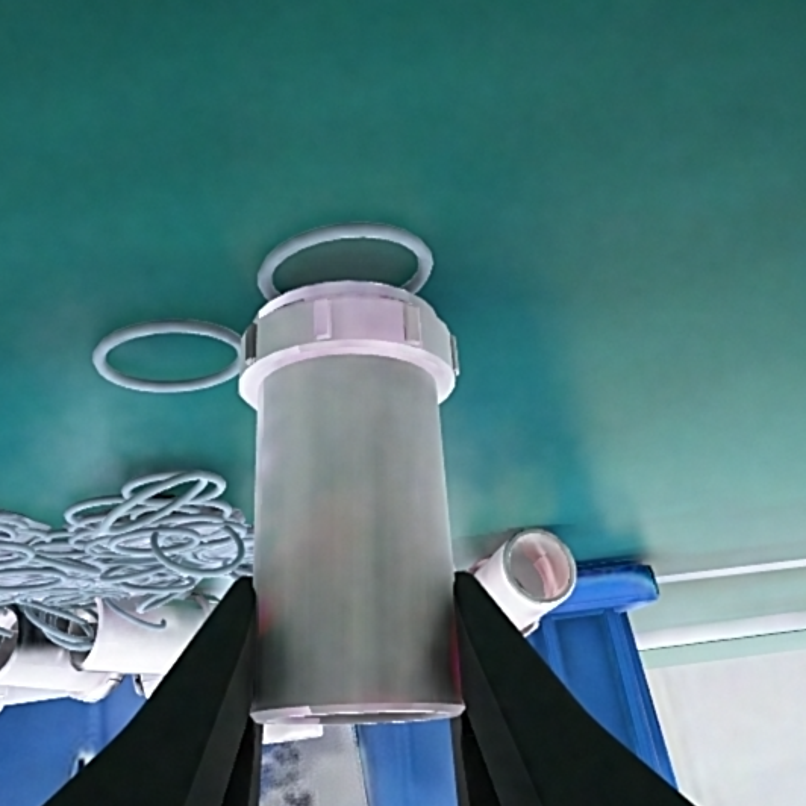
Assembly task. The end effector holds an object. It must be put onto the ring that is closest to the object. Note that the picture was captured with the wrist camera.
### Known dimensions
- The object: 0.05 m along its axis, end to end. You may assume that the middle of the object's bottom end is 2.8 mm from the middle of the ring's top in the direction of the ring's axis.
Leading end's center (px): [345, 324]
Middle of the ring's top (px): [346, 279]
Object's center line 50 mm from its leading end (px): [357, 714]
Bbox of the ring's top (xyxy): [258, 230, 433, 320]
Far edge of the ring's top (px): [350, 319]
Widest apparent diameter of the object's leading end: 184 px
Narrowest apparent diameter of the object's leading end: 86 px
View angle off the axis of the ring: 60°
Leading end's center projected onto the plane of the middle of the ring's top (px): [343, 308]
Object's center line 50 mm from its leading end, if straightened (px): [394, 712]

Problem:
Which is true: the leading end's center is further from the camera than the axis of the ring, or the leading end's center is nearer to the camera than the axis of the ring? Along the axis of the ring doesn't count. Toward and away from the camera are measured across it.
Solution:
Further

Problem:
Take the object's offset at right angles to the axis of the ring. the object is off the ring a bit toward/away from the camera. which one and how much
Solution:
away, 8.3 mm

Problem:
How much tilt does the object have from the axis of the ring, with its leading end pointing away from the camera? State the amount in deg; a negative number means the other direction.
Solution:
+1

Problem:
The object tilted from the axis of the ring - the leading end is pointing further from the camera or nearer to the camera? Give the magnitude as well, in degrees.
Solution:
Further, 1°

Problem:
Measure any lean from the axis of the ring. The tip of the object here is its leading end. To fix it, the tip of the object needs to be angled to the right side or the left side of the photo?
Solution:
It needs to be angled to the left side.

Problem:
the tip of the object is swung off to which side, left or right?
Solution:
right

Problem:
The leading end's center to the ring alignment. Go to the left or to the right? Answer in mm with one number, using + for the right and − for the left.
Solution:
+0.9
